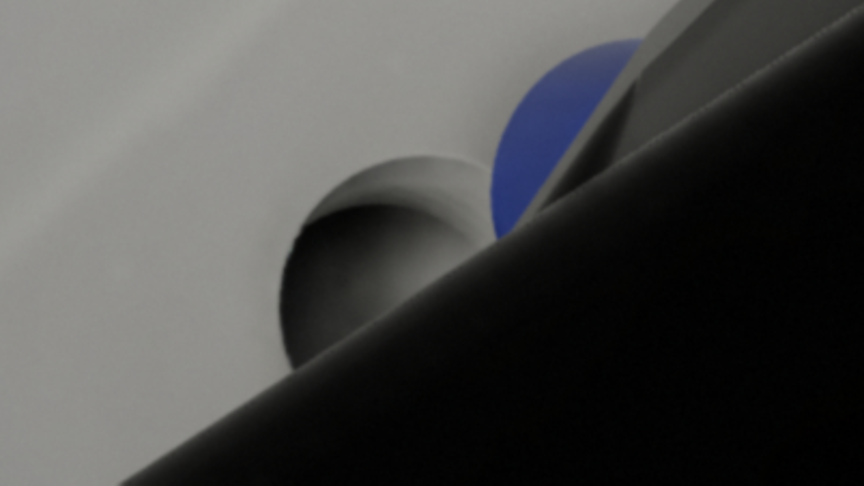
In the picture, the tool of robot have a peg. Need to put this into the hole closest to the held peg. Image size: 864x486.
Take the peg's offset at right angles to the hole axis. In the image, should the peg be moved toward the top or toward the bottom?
Bottom

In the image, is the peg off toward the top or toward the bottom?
Top

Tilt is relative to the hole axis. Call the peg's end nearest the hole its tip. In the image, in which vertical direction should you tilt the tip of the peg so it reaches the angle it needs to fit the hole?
Down

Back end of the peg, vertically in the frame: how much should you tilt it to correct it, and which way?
14°, up

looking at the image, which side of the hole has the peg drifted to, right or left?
right

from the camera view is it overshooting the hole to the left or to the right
to the right

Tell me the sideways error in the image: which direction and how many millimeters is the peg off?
Right, 7.0 mm
